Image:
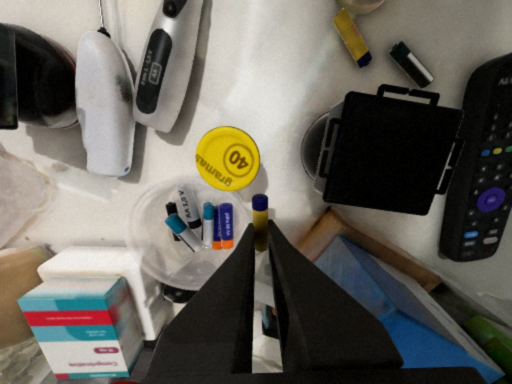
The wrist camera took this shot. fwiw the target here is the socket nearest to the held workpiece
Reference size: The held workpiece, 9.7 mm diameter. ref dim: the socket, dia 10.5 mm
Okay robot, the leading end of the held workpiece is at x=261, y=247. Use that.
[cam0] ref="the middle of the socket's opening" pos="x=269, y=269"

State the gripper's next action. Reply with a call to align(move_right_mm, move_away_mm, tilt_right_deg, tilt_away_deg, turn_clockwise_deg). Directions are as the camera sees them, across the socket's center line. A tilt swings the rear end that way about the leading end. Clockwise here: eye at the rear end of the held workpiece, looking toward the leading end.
align(6.1, 0.5, 0, -4, 0)
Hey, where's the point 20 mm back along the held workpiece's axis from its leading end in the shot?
x=260, y=224
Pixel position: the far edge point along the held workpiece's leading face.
x=261, y=241
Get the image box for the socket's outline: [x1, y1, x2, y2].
[263, 263, 276, 276]
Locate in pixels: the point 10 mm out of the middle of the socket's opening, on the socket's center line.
x=269, y=262
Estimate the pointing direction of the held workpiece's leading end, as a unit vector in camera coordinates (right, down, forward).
[0.04, 0.87, 0.49]
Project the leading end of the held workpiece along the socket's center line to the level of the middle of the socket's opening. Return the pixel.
x=262, y=270
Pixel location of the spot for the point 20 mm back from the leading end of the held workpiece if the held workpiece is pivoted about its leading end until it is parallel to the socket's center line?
x=260, y=226
